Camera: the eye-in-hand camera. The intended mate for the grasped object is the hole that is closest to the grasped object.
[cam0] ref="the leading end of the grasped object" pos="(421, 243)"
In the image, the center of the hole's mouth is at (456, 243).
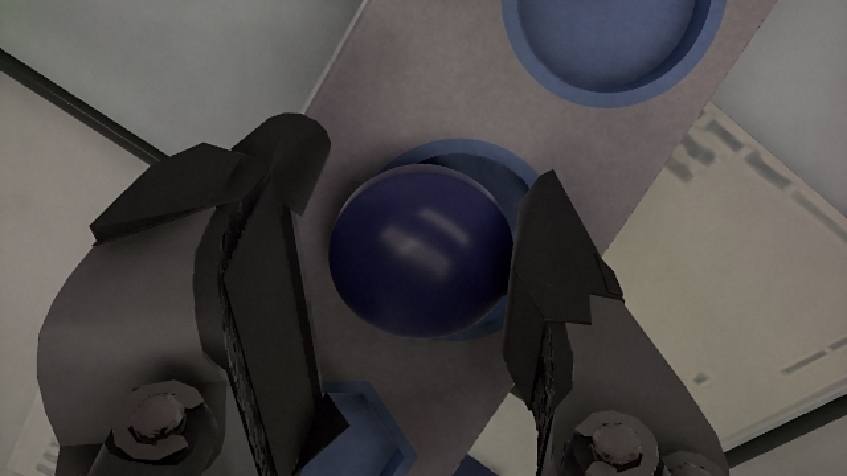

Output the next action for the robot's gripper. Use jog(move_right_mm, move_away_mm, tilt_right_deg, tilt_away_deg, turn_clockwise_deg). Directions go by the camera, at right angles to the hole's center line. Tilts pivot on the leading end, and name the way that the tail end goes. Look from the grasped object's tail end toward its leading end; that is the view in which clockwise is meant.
jog(5.7, 3.8, 5, -6, 0)
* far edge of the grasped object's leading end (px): (443, 315)
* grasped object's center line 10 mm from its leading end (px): (421, 270)
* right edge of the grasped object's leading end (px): (506, 223)
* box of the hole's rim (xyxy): [364, 153, 546, 328]
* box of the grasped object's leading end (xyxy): [334, 161, 507, 317]
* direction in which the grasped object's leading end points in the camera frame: [0.00, -0.42, 0.91]
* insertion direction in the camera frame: [-0.07, -0.30, 0.95]
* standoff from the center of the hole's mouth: 6 mm
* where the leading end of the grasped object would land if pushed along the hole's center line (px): (419, 232)
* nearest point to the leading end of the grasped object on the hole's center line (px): (459, 254)
